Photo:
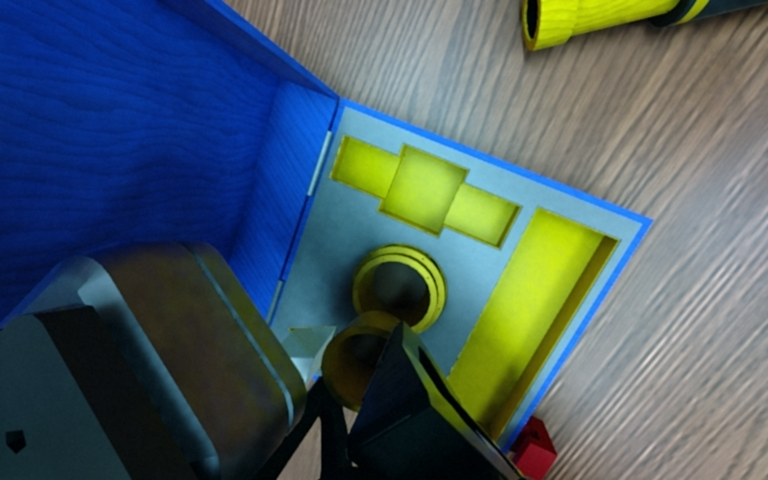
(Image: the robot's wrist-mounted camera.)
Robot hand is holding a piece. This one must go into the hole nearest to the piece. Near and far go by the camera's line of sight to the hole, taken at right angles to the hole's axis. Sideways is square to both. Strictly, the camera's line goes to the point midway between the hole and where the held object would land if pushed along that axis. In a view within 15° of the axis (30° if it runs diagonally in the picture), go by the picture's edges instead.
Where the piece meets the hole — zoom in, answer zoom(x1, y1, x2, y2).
zoom(260, 210, 480, 430)
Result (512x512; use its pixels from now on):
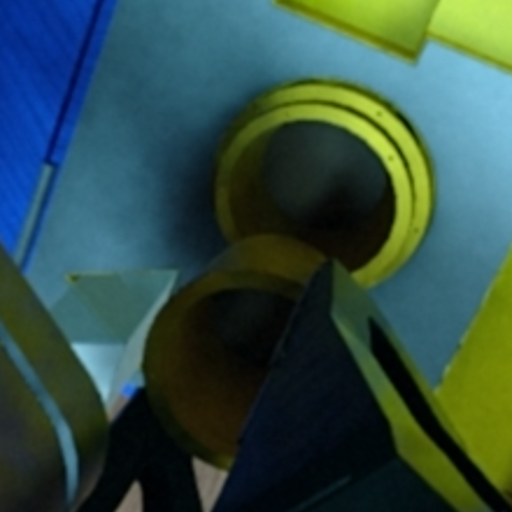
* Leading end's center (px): (273, 303)
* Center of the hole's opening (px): (311, 201)
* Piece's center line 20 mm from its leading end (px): (259, 348)
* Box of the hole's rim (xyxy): [228, 118, 396, 279]
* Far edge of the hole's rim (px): (282, 273)
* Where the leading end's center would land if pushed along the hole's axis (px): (288, 265)
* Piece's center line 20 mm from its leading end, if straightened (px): (254, 351)
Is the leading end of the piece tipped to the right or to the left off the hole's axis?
Left
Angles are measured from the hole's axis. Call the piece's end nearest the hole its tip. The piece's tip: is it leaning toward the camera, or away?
away
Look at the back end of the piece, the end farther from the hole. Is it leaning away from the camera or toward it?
Toward it
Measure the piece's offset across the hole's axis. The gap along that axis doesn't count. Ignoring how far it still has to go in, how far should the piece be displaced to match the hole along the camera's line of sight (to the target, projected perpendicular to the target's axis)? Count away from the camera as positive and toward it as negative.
-19 mm
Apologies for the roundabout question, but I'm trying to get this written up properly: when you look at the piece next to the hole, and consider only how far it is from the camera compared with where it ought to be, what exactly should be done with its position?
Move it closer to the camera
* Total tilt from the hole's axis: 4°
